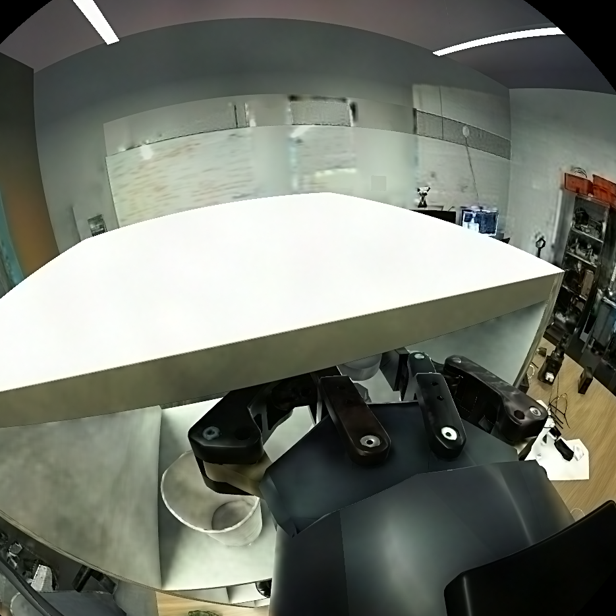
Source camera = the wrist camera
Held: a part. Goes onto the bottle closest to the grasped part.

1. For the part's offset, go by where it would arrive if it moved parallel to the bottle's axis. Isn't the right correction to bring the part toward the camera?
Yes

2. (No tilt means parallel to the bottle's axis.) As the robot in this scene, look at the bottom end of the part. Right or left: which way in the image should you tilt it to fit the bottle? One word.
right

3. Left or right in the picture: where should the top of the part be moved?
Left

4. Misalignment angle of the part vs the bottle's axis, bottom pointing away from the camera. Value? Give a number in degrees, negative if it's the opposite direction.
10
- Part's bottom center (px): (356, 362)
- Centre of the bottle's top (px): (352, 394)
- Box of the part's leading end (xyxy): [333, 345, 379, 381]
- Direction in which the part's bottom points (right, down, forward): [0.07, 0.73, 0.68]
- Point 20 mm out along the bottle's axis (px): (354, 370)
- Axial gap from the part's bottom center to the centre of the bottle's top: 22.4 mm
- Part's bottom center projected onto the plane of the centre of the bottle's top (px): (353, 389)
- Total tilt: 10°
